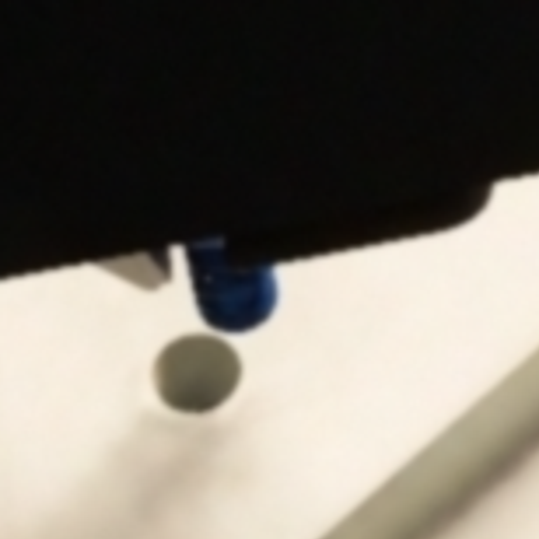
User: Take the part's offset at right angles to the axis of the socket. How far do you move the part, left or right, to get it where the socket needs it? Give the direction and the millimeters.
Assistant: 5.8 mm left
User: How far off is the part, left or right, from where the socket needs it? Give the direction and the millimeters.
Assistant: 5.8 mm right
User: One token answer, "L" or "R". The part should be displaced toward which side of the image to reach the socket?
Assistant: L
